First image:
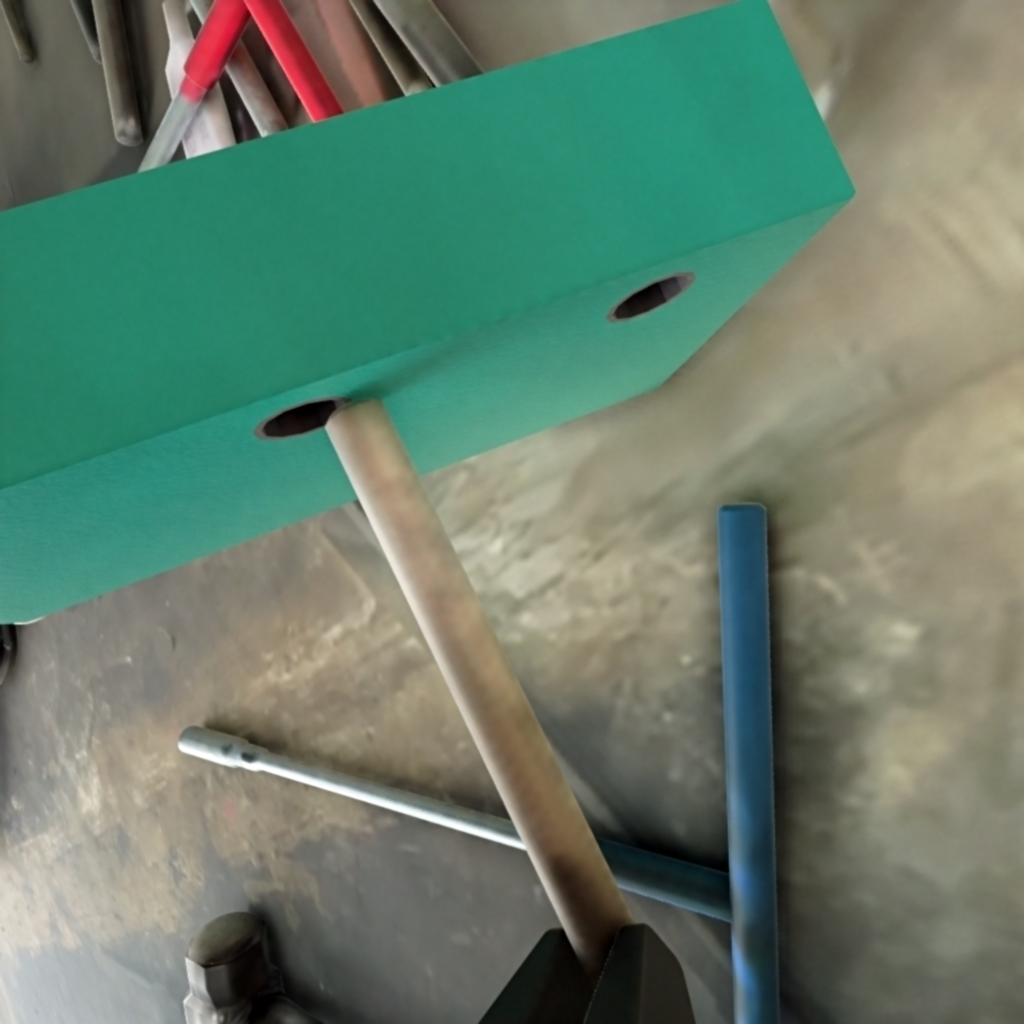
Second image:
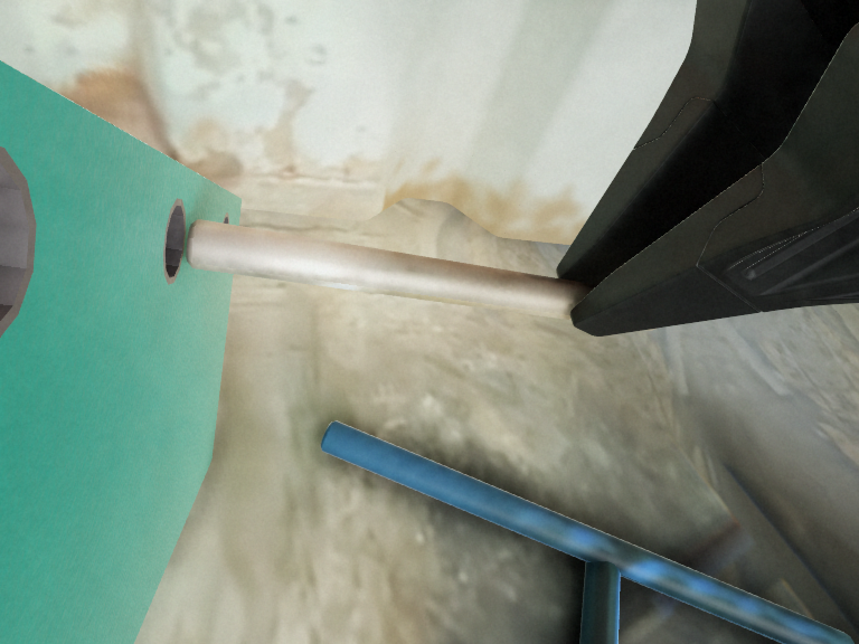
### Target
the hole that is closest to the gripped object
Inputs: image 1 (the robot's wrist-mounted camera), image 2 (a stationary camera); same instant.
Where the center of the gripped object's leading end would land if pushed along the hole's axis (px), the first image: (349, 403)
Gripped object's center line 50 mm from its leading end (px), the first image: (490, 698)
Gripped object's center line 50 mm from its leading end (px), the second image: (425, 278)
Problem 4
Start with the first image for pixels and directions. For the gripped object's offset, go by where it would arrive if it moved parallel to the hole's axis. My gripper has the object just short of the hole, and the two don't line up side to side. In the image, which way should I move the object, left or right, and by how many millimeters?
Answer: Left, 7.2 mm
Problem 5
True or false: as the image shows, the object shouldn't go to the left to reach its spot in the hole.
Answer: False
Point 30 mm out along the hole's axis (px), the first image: (373, 598)
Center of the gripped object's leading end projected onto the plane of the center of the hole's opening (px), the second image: (184, 241)
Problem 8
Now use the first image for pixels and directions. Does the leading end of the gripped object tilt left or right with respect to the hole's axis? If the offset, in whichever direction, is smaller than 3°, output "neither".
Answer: Left
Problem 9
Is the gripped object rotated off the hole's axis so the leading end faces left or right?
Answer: Left
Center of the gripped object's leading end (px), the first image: (351, 409)
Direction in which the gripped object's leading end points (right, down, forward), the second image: [-0.94, -0.12, -0.32]
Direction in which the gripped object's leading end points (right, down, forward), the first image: [-0.44, -0.89, 0.07]
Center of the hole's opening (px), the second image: (175, 241)
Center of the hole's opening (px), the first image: (305, 419)
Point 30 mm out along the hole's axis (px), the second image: (337, 266)
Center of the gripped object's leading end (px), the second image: (189, 242)
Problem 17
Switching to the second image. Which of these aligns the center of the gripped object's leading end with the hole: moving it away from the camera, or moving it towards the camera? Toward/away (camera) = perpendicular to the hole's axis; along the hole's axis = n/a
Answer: Towards
